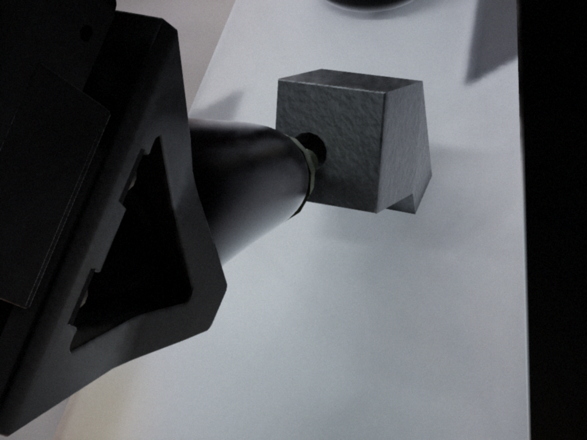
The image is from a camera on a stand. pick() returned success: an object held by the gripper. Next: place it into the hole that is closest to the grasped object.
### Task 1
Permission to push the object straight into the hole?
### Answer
Not yet. Move the object 3 mm up in the image and 1 mm toward the camera. Then guide it straight in.

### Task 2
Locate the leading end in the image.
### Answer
(306, 162)

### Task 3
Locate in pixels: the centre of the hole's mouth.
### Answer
(308, 152)

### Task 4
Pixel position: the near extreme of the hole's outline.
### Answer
(325, 145)

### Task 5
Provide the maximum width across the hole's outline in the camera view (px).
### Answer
40 px

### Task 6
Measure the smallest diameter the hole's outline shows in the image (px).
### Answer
35 px

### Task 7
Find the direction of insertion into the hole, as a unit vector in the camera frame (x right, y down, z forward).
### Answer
[0.43, -0.21, 0.88]

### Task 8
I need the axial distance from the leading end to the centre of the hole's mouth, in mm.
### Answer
1 mm

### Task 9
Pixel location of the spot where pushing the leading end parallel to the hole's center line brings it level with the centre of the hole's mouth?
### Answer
(308, 161)
